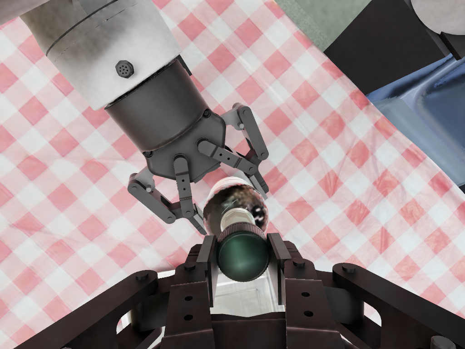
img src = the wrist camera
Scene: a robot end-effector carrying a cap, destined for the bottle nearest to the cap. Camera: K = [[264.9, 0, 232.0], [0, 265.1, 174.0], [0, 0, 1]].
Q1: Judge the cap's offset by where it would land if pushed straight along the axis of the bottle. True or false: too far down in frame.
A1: False

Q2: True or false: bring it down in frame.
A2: True

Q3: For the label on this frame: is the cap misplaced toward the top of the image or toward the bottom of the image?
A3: Top

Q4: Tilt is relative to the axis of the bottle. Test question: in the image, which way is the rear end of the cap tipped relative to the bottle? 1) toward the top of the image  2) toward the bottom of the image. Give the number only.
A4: 2

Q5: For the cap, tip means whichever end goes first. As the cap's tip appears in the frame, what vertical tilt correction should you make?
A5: Tip tilted down

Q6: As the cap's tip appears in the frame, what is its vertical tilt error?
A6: Tip tilted up
